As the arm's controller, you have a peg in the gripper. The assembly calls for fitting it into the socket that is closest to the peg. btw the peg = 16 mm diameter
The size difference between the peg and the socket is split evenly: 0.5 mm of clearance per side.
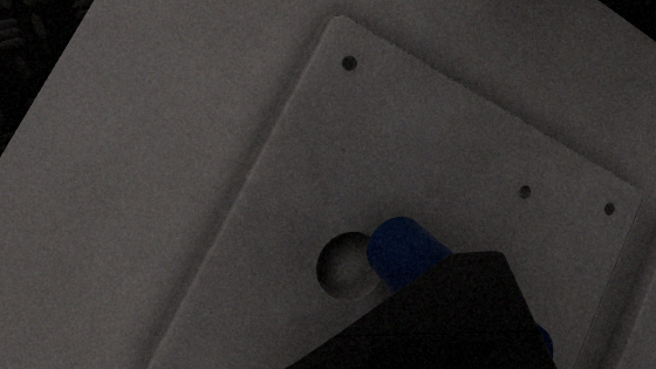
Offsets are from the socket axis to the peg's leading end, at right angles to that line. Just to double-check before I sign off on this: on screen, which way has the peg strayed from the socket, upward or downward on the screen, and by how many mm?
Upward, 5 mm

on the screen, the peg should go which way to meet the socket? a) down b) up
a

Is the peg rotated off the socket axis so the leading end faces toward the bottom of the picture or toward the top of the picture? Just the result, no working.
Up

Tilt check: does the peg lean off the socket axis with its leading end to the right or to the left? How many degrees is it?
6.8° left

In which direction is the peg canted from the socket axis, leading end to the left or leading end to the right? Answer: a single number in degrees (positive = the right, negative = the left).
-6.8

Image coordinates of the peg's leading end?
(395, 245)

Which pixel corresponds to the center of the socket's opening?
(351, 266)

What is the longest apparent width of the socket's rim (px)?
71

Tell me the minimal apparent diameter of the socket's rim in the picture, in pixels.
64

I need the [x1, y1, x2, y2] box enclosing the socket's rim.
[317, 232, 383, 300]

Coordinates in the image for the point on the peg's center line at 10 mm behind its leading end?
(413, 263)

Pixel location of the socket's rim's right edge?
(384, 262)

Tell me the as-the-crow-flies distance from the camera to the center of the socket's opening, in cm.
13.3 cm

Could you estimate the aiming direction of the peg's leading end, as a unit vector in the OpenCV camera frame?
[-0.43, -0.20, 0.88]

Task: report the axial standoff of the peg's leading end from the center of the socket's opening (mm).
3

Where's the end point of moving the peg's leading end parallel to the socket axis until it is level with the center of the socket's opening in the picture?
(391, 242)

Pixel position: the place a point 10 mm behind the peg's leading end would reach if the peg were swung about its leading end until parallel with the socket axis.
(408, 256)
